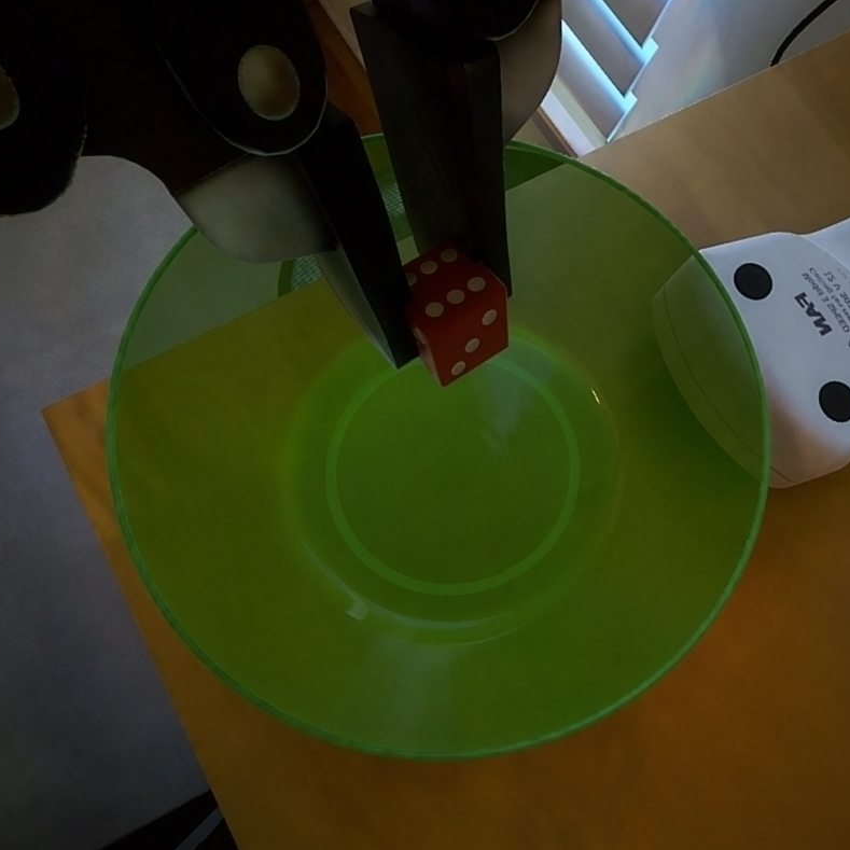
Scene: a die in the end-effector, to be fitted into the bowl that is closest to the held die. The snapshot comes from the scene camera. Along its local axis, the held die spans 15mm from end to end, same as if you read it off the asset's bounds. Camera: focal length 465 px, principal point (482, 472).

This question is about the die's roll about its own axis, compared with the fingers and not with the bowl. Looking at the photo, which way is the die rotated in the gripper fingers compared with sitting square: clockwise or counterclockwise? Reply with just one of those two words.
clockwise

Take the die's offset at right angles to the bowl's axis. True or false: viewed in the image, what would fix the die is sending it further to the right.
False

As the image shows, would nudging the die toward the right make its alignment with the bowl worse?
Yes

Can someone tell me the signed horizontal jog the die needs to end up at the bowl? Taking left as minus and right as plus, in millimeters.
-0.6 mm

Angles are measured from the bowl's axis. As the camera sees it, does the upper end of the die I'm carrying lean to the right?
No

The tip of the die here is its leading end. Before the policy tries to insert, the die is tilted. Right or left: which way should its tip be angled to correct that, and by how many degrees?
Left, 8.2 degrees

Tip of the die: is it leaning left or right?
Right.

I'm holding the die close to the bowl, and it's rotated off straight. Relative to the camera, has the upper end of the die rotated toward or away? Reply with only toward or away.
away

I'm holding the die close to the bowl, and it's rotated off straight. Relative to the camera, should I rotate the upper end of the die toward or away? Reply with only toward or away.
toward

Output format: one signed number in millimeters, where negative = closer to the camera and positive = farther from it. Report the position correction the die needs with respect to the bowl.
-9.5

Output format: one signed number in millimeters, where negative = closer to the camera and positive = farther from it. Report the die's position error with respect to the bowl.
9.5

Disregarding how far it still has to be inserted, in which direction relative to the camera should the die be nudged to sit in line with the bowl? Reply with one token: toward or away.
toward
